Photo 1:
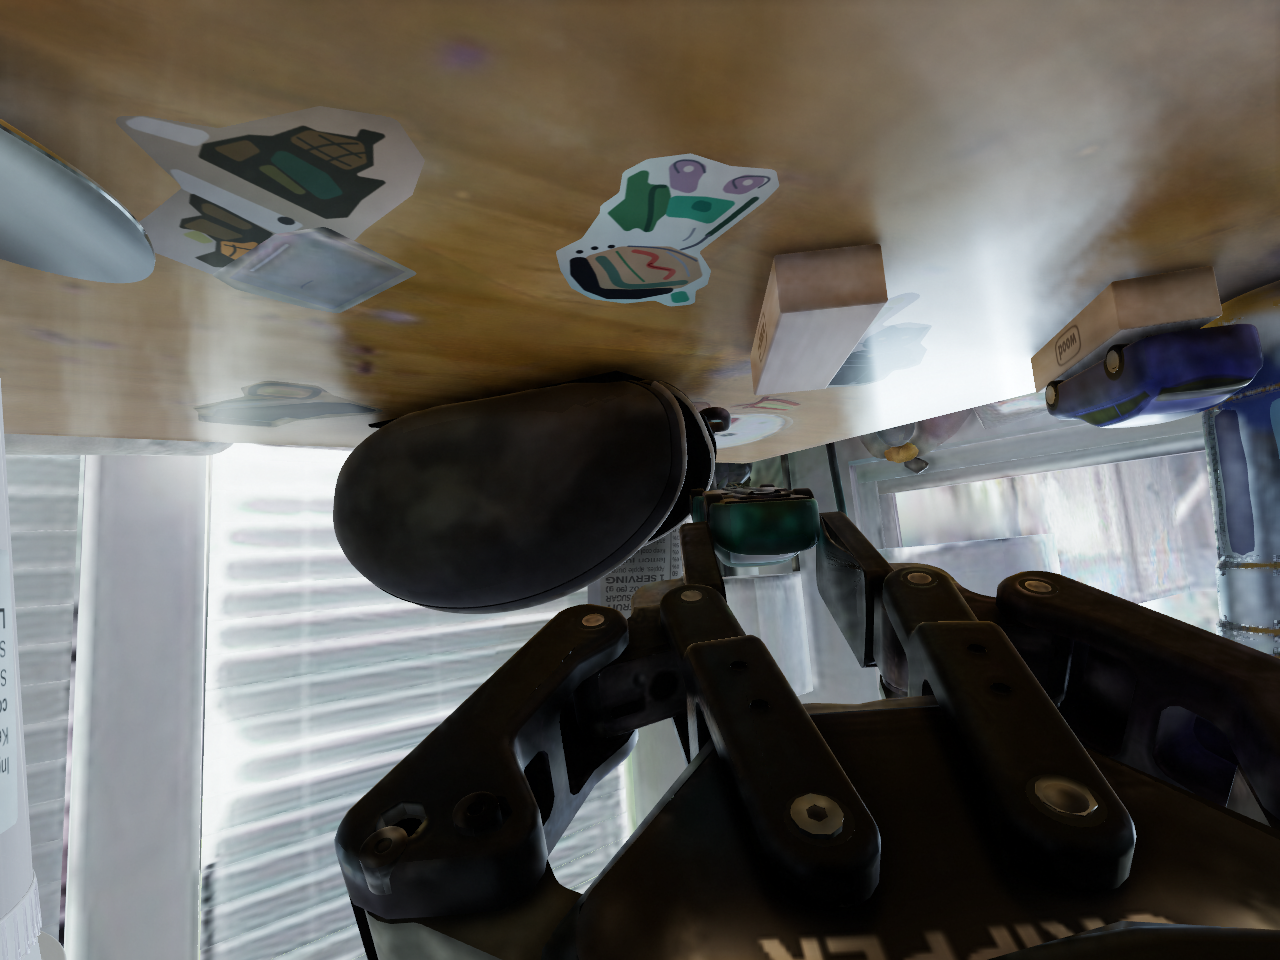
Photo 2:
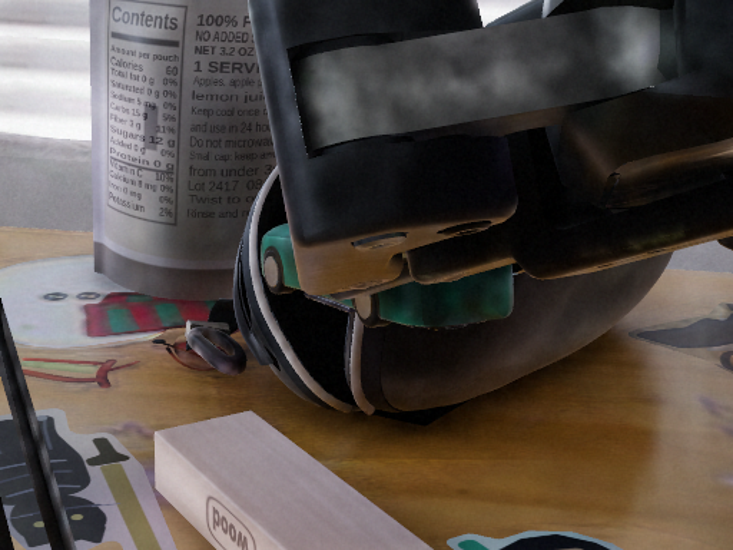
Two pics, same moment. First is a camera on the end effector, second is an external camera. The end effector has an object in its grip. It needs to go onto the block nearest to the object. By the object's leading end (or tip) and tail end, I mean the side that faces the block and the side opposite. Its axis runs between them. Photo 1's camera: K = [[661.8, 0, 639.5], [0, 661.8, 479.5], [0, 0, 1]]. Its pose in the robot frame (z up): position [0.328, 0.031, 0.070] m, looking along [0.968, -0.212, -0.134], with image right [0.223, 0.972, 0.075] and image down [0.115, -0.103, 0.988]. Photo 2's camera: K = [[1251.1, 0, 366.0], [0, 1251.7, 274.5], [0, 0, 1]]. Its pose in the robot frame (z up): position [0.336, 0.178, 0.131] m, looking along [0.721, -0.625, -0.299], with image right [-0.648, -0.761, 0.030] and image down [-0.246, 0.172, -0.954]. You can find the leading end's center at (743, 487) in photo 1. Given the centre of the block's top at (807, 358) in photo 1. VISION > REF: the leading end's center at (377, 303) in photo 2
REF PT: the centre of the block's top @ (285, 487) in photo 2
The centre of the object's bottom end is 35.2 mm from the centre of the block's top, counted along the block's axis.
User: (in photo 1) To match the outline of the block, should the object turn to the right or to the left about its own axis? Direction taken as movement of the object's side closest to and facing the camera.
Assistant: left
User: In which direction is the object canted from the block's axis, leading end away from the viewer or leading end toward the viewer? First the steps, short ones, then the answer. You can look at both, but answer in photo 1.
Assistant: If it were straight, the object would be seen about 84° from end-on
It's seen about 92° from end-on
Its tail end leans 92 - 84 = 8° away from the viewer, so its leading end points toward the viewer
Final answer: toward
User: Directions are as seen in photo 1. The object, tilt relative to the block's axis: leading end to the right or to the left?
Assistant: right
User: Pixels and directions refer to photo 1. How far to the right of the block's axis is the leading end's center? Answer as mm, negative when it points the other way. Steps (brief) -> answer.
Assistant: Leading end at (743, 487), block at (807, 358)
Gap along the axis ≈ 35.2 mm
Pushed straight on, it lands at (731, 367)
Its miss has a component of 76.5 px to the left
Scale that way ≈ 3.57 px/mm
Offset = 76.5 / 3.57 = 21.4 mm
Final answer: -21.4
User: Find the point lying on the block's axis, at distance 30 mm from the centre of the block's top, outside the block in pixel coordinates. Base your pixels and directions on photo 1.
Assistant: (819, 462)
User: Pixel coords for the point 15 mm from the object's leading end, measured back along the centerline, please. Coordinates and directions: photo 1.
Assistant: (747, 540)
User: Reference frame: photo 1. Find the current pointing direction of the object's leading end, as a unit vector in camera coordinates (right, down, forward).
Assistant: [-0.07, -1.00, -0.01]
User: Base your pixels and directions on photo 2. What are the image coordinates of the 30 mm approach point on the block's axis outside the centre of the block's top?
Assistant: (286, 347)
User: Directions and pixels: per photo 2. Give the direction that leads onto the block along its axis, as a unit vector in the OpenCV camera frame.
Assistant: [-0.03, 0.95, 0.30]
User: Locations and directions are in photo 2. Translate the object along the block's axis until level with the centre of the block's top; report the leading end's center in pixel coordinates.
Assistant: (371, 461)
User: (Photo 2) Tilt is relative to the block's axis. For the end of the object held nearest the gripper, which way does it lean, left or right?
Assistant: left
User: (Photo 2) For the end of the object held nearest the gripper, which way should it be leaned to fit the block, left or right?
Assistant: right
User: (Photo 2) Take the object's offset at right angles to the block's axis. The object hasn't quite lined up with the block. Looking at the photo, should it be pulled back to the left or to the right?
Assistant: It should be pulled back to the left.
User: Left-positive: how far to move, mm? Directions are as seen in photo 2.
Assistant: 17.7 mm
